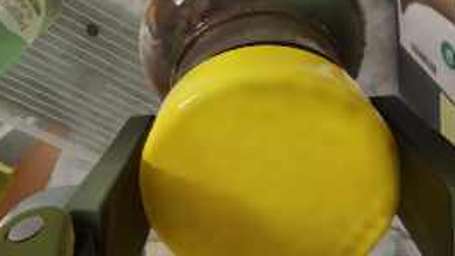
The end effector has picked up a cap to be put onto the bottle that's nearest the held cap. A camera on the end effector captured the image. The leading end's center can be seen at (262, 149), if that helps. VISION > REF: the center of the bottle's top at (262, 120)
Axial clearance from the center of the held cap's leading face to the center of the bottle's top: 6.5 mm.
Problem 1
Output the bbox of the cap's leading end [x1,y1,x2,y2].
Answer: [152, 45, 378, 237]

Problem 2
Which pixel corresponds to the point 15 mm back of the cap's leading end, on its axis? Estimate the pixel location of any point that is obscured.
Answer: (269, 196)

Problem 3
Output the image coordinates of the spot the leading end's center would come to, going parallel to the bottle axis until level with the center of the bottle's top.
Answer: (260, 130)

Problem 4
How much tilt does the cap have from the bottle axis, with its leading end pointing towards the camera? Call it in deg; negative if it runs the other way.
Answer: -10

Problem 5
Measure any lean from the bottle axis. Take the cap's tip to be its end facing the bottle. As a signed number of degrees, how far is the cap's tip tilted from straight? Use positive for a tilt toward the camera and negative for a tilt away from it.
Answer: -10°

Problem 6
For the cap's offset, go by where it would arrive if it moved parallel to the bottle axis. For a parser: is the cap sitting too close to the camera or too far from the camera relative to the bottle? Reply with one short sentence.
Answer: It is too far from the camera.

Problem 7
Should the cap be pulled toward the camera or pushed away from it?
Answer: pulled
